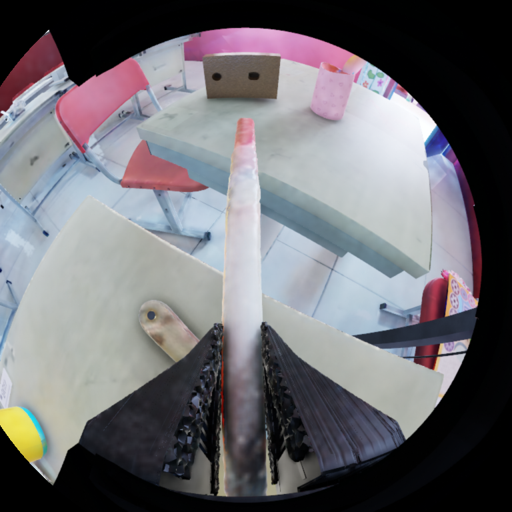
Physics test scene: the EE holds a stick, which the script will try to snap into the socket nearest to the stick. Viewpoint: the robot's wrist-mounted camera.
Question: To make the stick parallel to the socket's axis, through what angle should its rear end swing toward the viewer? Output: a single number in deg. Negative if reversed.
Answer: -7

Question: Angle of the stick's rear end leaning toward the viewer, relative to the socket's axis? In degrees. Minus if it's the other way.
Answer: 7

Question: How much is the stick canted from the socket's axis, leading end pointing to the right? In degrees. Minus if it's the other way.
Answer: -2

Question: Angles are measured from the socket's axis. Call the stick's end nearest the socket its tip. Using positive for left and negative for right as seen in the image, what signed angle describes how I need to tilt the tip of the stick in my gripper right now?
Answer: -2°

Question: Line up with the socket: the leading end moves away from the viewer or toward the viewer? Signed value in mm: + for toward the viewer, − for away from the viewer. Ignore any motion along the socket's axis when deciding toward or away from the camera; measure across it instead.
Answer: 0.1
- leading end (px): [245, 123]
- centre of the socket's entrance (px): [253, 76]
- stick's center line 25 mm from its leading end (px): [245, 133]

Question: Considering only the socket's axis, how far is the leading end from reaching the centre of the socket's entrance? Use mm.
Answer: Unclear at this size: roughly 151 to 193 mm. A closer look would help.
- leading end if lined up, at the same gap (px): [245, 123]
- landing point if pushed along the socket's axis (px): [253, 76]
